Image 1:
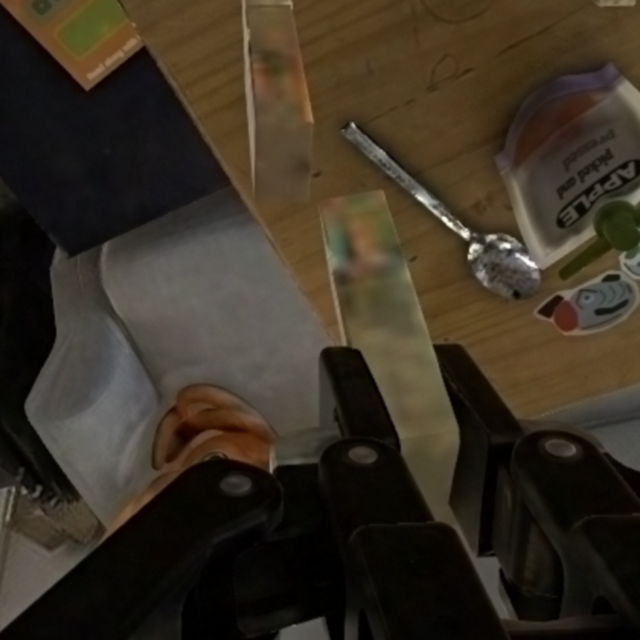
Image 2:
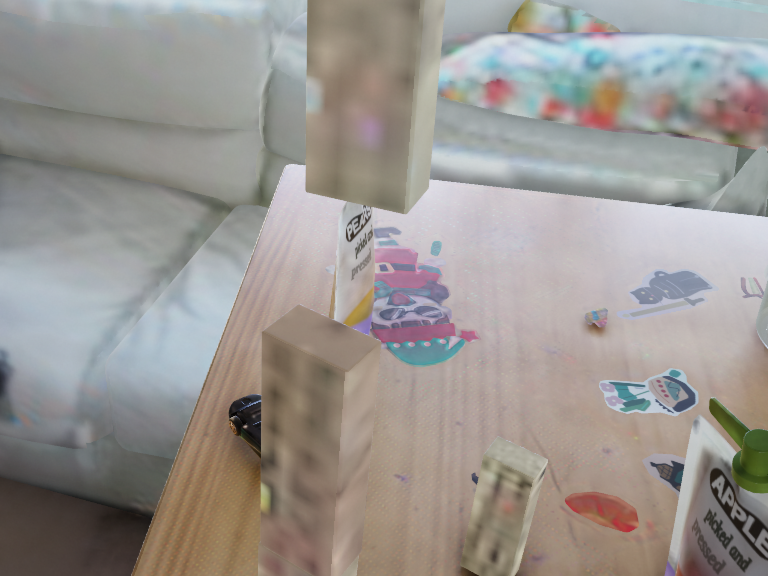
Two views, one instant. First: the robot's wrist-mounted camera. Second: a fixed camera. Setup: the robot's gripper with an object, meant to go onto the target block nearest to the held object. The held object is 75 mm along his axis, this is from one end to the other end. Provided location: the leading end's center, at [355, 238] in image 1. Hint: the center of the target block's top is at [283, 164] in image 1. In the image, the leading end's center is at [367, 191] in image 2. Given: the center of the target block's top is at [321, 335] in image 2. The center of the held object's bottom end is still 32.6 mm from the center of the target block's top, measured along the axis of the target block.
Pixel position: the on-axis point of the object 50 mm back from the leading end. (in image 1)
[393, 382]
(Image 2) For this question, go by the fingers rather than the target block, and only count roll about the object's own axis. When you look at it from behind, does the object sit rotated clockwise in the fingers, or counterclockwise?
counterclockwise
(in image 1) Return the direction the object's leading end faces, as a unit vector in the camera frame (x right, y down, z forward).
[-0.02, -0.61, 0.79]
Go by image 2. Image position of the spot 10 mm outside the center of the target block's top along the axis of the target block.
[323, 301]
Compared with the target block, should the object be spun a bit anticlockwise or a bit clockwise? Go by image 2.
clockwise
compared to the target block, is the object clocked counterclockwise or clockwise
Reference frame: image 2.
counterclockwise
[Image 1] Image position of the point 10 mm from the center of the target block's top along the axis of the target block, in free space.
[285, 185]
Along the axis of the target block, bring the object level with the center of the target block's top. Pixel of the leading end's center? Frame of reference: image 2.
[358, 306]
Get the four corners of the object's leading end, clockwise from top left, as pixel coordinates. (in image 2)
[304, 193], [331, 168], [429, 189], [407, 216]
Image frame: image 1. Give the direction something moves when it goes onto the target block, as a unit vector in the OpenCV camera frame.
[0.00, -0.65, 0.76]
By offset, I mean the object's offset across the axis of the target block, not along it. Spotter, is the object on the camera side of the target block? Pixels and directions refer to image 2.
No
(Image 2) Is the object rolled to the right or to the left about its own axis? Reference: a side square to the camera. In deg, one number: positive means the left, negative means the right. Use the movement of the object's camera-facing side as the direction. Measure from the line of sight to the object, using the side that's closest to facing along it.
+21.5
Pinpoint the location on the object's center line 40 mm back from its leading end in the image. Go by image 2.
[375, 15]
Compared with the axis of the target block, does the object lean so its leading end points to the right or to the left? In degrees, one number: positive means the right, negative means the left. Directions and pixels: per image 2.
+2.0
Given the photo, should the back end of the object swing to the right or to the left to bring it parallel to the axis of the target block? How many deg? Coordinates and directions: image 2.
Right, 2.0°
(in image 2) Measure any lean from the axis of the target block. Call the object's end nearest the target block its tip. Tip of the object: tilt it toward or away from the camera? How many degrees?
Away, 2.5°
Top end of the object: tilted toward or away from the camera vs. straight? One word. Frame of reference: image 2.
away
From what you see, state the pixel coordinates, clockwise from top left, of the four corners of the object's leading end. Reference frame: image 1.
[317, 199], [382, 187], [391, 274], [330, 284]
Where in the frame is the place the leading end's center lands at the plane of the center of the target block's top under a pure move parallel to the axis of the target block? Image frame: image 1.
[340, 164]
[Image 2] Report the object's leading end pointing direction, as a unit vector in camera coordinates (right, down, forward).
[-0.05, 0.85, 0.53]
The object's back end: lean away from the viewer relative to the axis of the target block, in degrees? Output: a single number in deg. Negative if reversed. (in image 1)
-2.7
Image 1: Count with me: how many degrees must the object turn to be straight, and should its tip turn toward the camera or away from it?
2.7 degrees, toward the camera.
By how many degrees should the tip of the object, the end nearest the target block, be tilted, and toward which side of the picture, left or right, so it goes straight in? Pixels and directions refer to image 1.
1.6° to the right
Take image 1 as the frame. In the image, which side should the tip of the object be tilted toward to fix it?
Right
